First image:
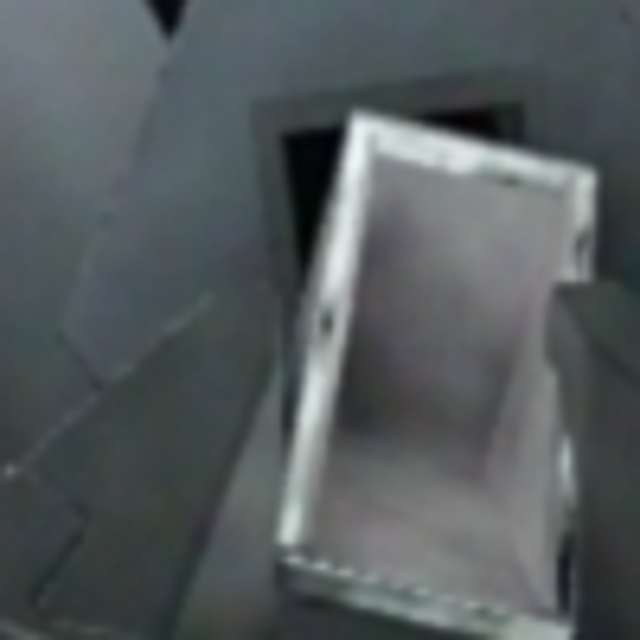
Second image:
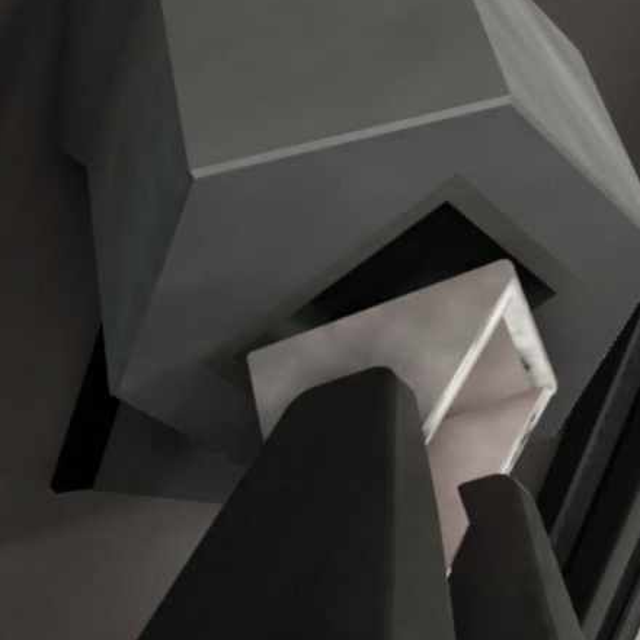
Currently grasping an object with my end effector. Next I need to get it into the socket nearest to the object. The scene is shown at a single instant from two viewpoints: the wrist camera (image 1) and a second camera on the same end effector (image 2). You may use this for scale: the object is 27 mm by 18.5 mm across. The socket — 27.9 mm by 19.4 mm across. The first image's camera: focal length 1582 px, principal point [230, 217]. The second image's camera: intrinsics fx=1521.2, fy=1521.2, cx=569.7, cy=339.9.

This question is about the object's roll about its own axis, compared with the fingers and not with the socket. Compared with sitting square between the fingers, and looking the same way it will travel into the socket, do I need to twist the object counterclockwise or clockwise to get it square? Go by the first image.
counterclockwise
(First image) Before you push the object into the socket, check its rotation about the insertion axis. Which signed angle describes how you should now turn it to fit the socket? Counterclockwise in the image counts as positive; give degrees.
+22°
